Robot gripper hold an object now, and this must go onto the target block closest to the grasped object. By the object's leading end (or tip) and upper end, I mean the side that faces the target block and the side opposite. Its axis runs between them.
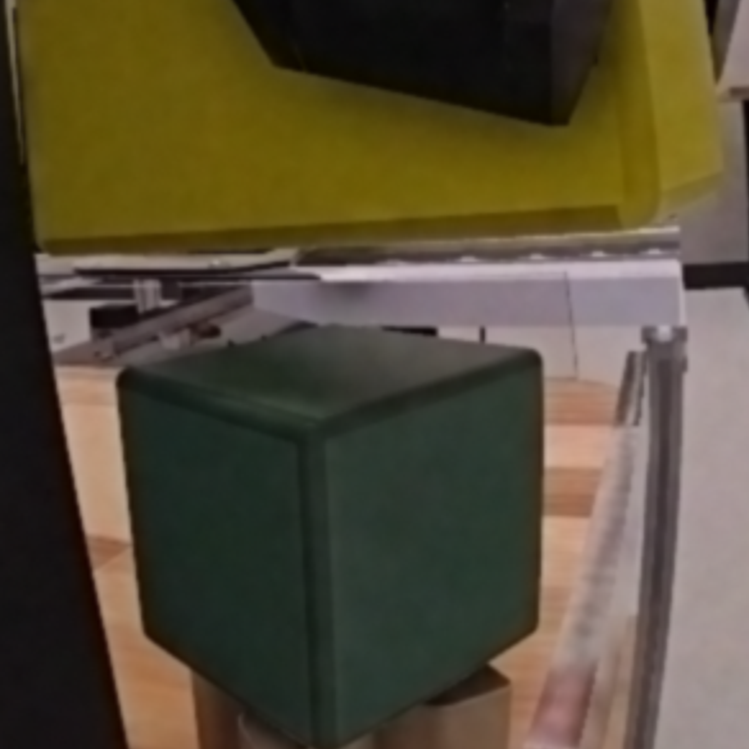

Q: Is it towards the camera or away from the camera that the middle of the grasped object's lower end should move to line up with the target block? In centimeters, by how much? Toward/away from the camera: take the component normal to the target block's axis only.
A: away, 0.05 cm
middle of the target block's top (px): (324, 359)
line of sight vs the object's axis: 86.1 degrees
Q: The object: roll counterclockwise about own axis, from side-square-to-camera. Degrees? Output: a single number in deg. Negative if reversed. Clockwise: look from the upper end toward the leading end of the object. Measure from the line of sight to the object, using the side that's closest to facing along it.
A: -32.4
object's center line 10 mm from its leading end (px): (352, 120)
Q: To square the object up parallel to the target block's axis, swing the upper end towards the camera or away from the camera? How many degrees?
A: towards, 1.0 degrees
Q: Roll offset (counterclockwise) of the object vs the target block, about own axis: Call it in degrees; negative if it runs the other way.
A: +14.4
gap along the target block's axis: 1.15 cm
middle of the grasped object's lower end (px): (363, 232)
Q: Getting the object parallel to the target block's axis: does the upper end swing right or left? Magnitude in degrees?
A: right, 1.4 degrees
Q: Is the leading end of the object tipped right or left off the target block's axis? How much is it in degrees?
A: right, 1.4 degrees
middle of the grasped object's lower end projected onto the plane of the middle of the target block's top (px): (371, 357)
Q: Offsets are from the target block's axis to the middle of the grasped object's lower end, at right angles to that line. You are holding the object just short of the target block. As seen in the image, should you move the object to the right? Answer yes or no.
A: No
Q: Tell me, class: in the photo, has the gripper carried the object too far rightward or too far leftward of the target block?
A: It has carried it too far rightward.
